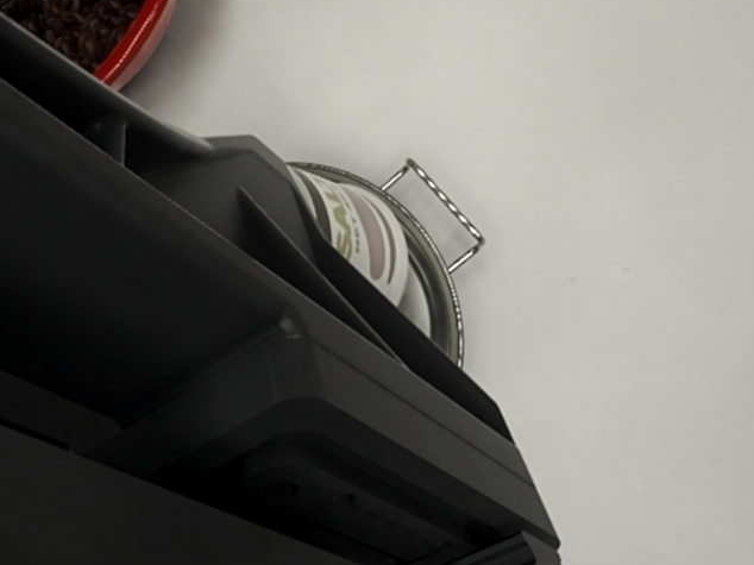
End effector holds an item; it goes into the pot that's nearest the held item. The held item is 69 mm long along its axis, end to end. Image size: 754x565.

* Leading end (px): (331, 263)
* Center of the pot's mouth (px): (286, 328)
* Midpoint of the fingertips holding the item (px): (197, 197)
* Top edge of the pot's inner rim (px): (283, 166)
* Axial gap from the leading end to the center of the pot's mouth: 7 mm
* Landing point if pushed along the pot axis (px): (336, 264)
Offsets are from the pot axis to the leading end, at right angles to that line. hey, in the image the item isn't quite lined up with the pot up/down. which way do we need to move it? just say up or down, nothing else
down
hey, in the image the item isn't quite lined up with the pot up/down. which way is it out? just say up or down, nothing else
up
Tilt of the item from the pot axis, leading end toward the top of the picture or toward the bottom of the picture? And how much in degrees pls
Down, 6 deg
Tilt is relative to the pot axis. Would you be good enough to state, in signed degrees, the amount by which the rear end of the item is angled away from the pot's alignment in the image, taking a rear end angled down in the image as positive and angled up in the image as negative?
-6°
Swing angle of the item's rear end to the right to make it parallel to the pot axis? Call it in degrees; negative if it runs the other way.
15
